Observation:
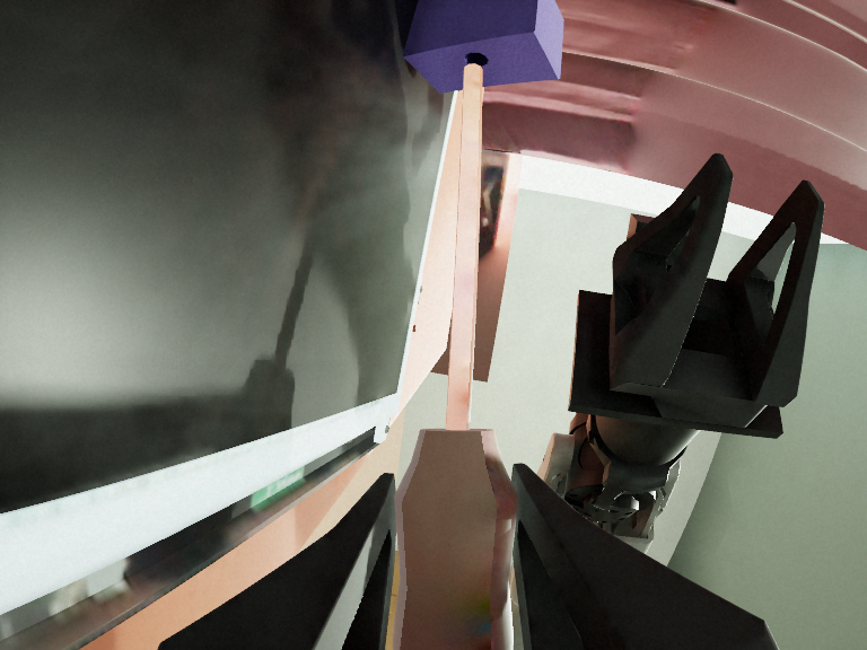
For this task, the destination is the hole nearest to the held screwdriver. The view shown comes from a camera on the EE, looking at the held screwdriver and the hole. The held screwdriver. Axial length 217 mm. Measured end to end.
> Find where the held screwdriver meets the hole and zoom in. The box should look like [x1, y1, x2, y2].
[410, 0, 540, 130]
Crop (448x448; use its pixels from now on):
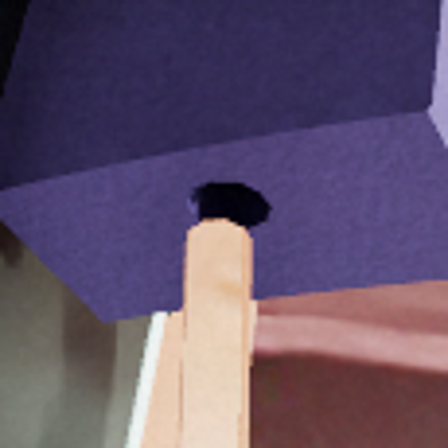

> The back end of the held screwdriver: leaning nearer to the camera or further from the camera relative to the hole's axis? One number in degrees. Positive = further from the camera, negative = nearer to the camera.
-8.9

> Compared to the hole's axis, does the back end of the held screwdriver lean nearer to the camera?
yes

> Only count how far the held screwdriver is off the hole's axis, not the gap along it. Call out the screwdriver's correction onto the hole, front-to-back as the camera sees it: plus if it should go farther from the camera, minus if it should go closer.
+4 mm

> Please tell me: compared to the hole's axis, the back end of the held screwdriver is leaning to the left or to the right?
right

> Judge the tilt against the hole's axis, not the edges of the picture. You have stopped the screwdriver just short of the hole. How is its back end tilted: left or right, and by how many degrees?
Right, 7.6°
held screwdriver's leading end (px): x=218, y=240
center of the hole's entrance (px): x=228, y=206
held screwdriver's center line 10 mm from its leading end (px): x=219, y=318
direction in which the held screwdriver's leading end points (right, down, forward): [0.04, -0.98, 0.18]
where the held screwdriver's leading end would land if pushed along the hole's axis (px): x=228, y=184
